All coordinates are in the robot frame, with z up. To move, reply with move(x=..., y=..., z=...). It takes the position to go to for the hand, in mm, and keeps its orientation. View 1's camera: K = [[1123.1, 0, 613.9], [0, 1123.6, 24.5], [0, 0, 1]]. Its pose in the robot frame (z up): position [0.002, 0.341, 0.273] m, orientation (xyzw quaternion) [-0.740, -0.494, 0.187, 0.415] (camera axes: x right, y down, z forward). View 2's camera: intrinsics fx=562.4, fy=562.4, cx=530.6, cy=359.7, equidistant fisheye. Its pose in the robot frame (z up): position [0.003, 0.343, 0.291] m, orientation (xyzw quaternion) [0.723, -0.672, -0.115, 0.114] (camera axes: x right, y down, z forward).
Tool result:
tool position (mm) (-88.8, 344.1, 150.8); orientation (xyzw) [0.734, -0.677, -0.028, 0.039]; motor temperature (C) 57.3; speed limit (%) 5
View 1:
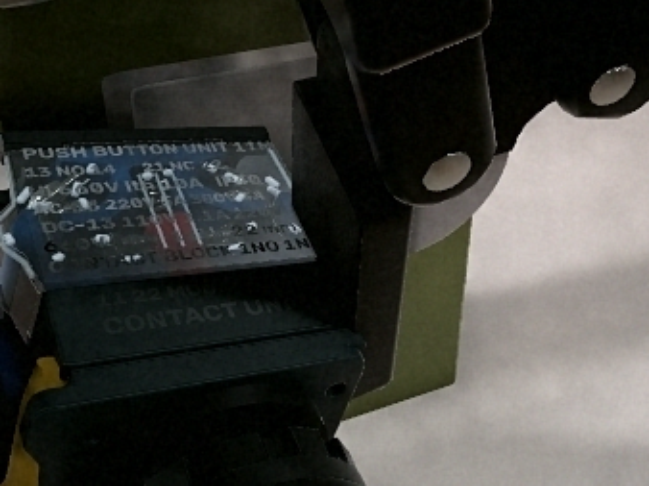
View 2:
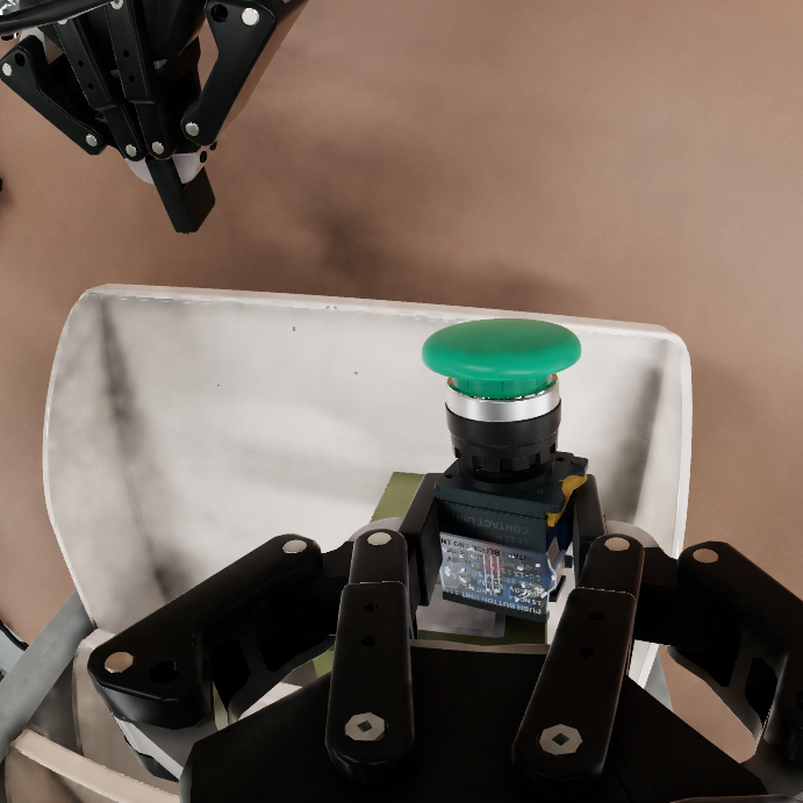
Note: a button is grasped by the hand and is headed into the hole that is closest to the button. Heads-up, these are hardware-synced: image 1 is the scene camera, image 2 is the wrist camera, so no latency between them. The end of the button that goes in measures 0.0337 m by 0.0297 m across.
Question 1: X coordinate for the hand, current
-88.8 mm
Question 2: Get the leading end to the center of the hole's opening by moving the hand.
move(x=-94.2, y=365.5, z=151.3)
